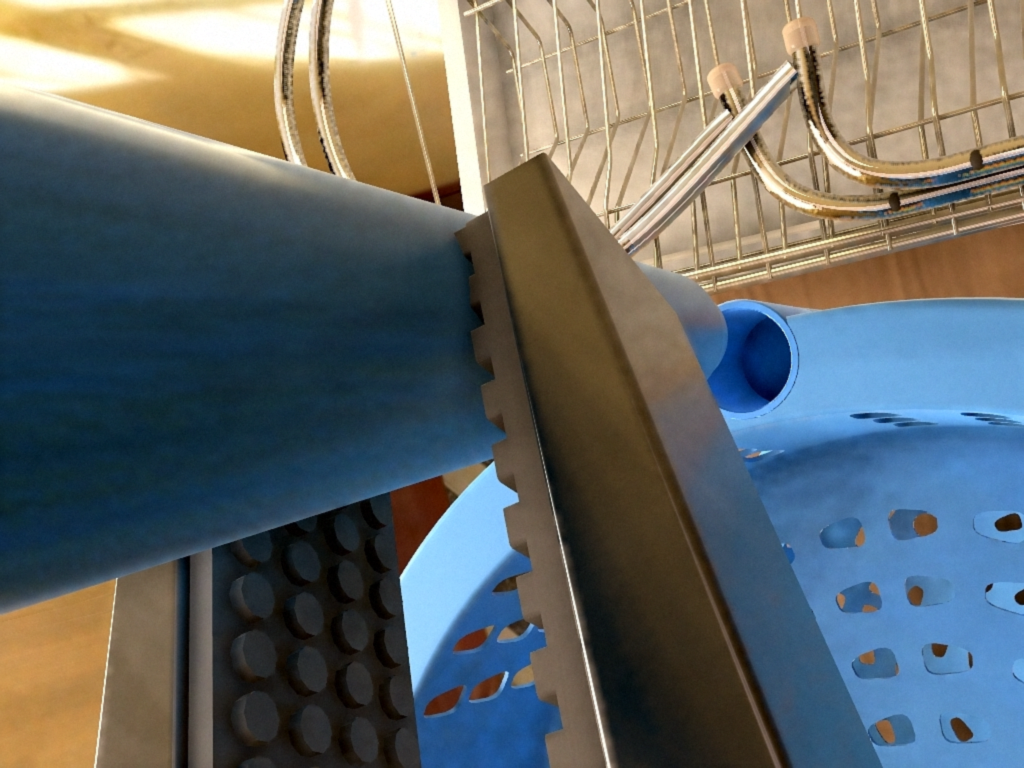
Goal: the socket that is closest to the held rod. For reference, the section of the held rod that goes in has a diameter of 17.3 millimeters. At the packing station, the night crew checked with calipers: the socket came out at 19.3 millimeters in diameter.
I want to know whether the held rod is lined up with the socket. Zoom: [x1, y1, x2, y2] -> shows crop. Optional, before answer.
[570, 200, 850, 480]
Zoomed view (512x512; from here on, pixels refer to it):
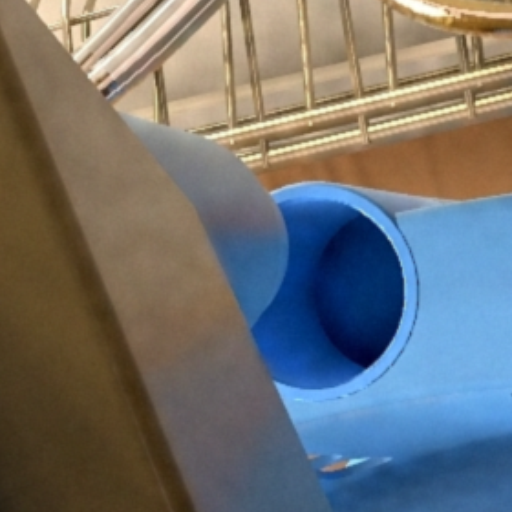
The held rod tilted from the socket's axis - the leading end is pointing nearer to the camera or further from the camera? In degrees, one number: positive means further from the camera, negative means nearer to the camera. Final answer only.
13
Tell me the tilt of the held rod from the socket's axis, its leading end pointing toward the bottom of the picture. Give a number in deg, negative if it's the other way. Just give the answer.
-1
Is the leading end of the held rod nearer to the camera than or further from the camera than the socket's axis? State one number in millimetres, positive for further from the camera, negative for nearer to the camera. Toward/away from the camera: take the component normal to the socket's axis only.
4.9
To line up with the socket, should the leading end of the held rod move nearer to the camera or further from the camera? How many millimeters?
4.9 mm nearer
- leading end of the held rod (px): [200, 249]
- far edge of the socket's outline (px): [222, 292]
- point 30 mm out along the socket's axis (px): [189, 296]
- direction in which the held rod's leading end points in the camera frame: [0.36, -0.05, 0.93]
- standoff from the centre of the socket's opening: 16.7 mm
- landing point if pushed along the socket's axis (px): [265, 250]
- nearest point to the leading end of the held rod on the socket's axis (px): [247, 294]
